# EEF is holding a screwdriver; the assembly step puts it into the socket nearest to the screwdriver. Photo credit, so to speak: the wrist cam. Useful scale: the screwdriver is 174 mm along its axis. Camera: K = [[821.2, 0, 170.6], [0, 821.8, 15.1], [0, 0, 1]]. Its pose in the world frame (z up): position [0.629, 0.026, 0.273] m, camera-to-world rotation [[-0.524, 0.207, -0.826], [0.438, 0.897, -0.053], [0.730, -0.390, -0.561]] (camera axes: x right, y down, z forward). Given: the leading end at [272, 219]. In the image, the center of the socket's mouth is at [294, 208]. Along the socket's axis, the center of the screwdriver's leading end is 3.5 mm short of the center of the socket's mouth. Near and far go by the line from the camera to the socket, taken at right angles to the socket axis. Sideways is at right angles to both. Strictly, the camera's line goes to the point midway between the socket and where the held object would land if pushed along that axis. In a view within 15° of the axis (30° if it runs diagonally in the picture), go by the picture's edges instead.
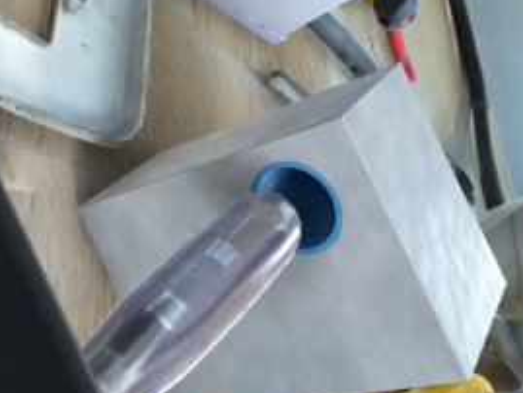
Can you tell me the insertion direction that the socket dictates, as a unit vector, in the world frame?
[-1.00, -0.01, 0.00]
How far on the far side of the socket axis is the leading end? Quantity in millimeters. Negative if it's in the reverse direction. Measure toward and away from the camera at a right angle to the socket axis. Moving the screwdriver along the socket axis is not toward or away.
+3.9
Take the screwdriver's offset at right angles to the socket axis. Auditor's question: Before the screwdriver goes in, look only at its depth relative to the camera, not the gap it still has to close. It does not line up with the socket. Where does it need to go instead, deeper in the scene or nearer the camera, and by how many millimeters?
Nearer the camera, 3.9 mm
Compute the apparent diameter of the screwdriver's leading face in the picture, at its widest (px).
67
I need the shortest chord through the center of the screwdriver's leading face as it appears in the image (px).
53
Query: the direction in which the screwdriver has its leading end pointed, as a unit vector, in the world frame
[-1.00, 0.00, -0.01]
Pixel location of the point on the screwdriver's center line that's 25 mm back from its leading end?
[221, 270]
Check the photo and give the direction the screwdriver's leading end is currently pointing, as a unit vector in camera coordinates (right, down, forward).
[0.52, -0.20, 0.83]
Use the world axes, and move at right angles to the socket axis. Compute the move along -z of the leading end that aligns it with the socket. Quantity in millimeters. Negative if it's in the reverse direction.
-4.3
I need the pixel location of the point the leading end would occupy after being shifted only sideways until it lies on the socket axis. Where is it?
[288, 214]
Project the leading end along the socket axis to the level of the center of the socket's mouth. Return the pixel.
[279, 212]
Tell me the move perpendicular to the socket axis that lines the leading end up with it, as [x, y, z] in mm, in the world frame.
[0.0, 0.1, 4.3]
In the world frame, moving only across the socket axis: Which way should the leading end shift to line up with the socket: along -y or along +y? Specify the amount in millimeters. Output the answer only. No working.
0.1 mm +y
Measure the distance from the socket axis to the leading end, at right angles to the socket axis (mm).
4.3
